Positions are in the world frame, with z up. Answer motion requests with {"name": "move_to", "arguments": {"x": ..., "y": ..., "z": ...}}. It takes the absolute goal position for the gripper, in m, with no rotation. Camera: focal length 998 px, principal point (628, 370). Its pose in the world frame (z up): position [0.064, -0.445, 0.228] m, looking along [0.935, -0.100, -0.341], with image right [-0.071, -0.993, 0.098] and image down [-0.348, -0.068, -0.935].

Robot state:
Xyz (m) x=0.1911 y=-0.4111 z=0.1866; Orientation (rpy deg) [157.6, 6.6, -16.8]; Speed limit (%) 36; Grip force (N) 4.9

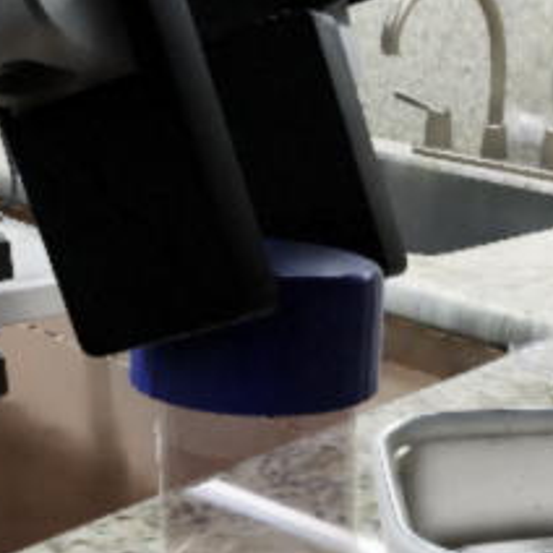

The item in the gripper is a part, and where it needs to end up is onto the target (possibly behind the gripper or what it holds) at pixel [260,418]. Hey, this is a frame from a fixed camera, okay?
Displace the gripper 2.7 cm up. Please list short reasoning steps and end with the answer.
Now at x=0.1911 y=-0.4111 z=0.1866
Move by x=0.0000 y=0.0000 z=0.0270
x: 0.1911 + 0.0000 = 0.1911
y: -0.4111 + 0.0000 = -0.4111
z: 0.1866 + 0.0270 = 0.2136
Answer: {"name": "move_to", "arguments": {"x": 0.1911, "y": -0.4111, "z": 0.2136}}

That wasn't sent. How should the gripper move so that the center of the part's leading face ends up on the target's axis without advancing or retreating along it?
{"name": "move_to", "arguments": {"x": 0.1914, "y": -0.4111, "z": 0.1866}}
